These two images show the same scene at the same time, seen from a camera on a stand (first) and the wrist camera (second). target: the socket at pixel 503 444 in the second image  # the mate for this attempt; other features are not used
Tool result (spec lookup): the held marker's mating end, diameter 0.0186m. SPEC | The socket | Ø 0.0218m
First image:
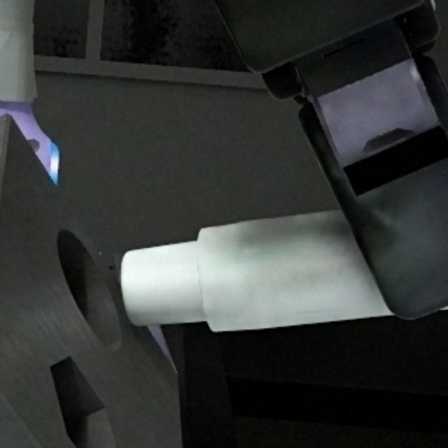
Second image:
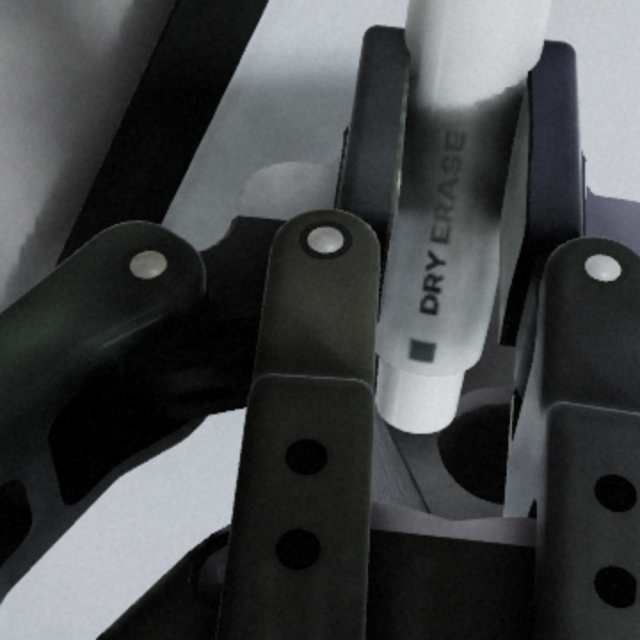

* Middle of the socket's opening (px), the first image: (89, 289)
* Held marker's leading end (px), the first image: (128, 289)
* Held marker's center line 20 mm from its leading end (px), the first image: (242, 275)
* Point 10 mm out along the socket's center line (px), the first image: (143, 264)
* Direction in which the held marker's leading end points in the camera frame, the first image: [-0.97, 0.12, 0.23]
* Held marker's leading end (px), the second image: (415, 409)
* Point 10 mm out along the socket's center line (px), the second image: (514, 411)
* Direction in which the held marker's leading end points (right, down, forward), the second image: [-0.09, 0.85, 0.51]
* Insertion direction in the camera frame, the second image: [-0.06, 0.66, 0.75]
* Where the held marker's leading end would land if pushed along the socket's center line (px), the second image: (413, 416)
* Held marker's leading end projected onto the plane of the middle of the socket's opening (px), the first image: (117, 294)

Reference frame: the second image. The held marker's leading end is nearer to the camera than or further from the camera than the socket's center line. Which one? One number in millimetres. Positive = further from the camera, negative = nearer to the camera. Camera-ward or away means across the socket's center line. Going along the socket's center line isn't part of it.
0.3

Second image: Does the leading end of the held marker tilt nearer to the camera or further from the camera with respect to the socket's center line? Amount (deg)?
17.4° nearer

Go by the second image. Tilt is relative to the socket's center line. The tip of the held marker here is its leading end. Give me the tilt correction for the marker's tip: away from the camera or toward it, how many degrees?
Away from the camera, 17.4°

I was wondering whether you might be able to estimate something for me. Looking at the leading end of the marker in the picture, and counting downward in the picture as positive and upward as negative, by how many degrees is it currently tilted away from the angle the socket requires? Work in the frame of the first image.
-17.7°

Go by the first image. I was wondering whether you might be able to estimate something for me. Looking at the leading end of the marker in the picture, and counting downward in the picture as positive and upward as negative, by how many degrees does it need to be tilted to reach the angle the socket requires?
+17.7°
